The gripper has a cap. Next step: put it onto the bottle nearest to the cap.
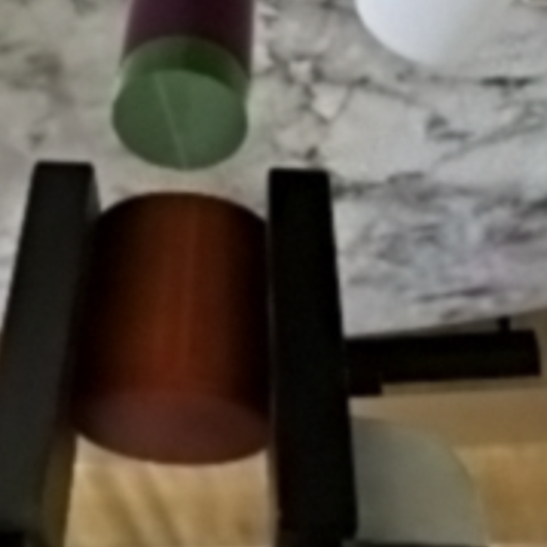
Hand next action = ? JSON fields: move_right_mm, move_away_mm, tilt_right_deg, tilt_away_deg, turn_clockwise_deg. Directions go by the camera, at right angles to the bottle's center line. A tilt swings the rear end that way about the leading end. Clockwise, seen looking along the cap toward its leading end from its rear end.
{"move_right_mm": -2.2, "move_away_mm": 2.1, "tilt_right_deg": -2, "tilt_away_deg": -9, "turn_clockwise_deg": 0}
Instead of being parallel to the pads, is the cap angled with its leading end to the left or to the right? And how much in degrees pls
Left, 0.2°
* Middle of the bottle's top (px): [179, 122]
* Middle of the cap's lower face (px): [183, 241]
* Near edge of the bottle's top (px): [184, 70]
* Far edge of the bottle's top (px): [174, 170]
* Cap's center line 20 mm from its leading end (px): [174, 411]
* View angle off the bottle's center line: 45.2°
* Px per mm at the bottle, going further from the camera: 4.9
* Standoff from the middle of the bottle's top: 0.0226 m
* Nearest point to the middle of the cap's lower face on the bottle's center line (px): [165, 250]
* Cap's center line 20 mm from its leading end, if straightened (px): [169, 397]
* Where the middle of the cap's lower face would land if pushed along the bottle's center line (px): [195, 113]
